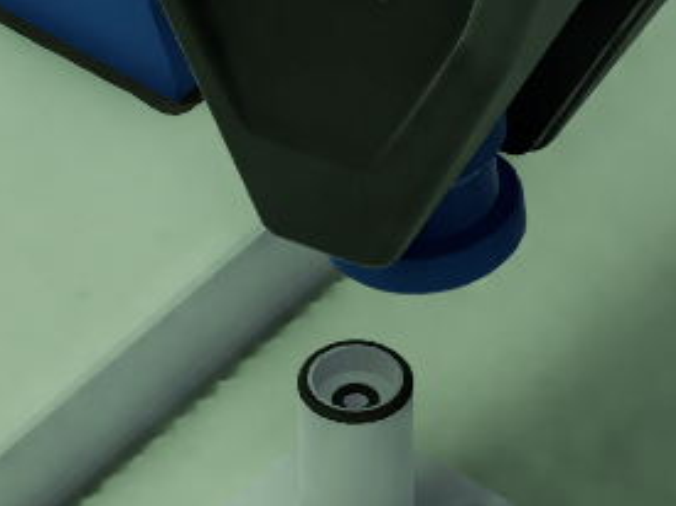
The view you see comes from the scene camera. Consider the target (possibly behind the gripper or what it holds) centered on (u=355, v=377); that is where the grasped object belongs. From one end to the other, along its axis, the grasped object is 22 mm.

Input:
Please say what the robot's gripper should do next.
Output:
Tilt the grasped object's tail end 5° to the right and 5° toward the viewer, pivoting on its leading end. Shift the grasped object 5 mm to the left and 6 mm toward the viewer. Then slide it straight on.
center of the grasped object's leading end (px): (425, 233)
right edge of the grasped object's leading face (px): (528, 224)
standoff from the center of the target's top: 9 mm
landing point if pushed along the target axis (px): (425, 321)
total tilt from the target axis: 7°
